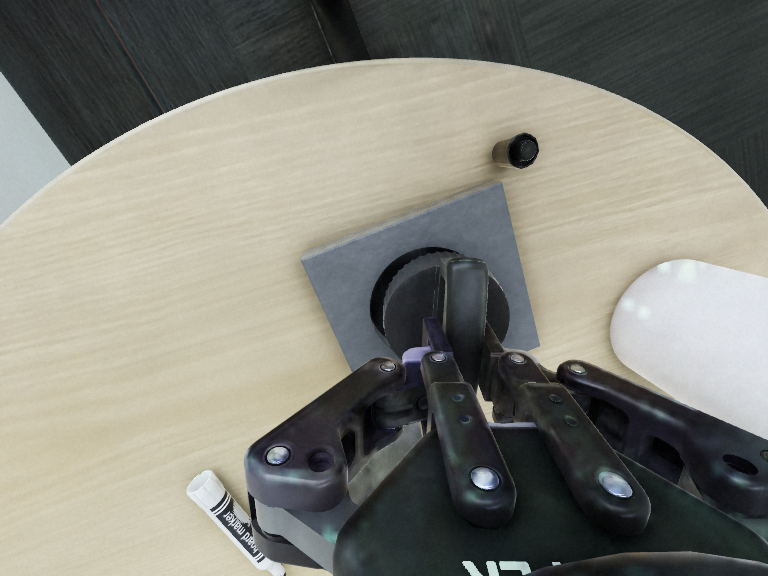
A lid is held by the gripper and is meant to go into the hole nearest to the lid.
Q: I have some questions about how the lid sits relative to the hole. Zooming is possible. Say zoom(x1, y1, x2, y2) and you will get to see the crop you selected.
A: zoom(300, 170, 530, 400)
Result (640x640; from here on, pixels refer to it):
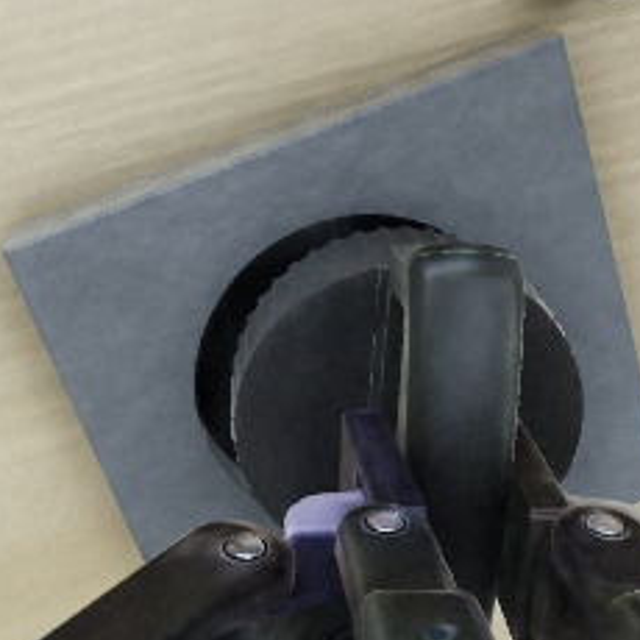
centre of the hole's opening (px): [359, 377]
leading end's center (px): [392, 380]
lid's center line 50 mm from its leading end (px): [433, 507]
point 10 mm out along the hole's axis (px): [371, 394]
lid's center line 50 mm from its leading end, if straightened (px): [478, 487]
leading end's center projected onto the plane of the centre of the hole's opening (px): [384, 370]
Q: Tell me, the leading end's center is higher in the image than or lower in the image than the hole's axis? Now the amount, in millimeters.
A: higher, 1.6 mm
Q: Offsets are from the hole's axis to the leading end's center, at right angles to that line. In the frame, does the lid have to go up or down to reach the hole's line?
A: It has to go down in the frame.
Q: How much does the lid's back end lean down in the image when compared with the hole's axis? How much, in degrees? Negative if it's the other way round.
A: +4
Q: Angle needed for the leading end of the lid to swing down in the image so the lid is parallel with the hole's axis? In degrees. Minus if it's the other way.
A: +4
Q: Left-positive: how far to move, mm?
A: 5.5 mm
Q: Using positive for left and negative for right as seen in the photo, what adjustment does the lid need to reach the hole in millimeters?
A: +5.5 mm
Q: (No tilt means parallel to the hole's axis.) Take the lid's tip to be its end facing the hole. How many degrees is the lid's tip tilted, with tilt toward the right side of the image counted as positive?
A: 8°
